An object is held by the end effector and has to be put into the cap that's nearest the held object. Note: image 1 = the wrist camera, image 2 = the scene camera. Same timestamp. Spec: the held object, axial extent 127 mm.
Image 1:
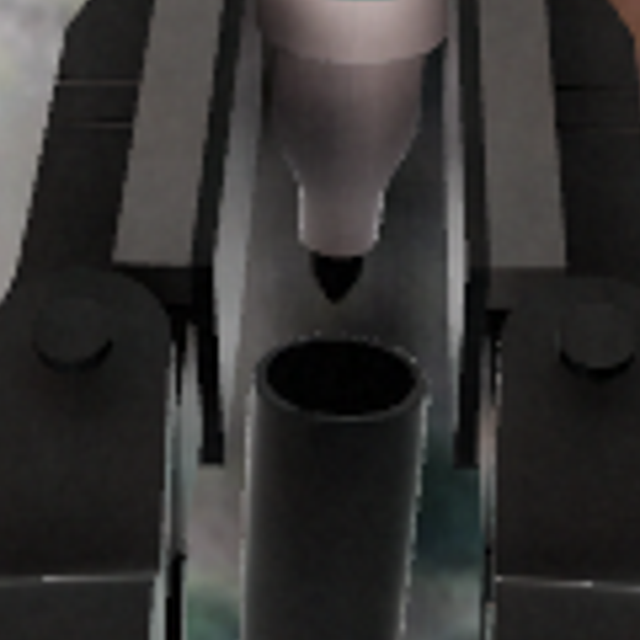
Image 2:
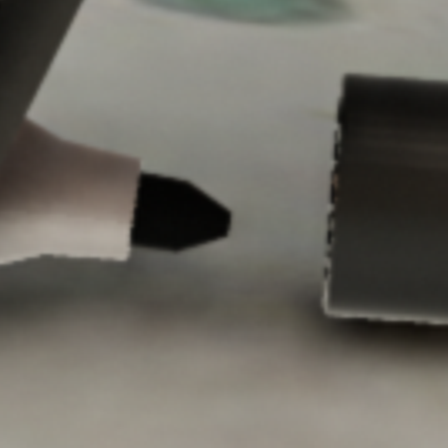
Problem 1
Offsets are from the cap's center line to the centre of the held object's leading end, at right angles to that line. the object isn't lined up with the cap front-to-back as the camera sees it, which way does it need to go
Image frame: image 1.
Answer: forward, toward the camera
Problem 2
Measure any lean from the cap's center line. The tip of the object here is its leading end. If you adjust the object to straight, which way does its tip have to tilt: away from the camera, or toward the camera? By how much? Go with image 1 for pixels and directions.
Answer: Toward the camera, 5 degrees
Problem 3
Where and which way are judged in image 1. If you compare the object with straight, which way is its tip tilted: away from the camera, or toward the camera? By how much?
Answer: Away from the camera, 5 degrees
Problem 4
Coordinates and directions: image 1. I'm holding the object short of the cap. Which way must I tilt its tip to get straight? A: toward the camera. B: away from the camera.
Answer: A
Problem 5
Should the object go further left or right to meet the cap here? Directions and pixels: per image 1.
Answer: right
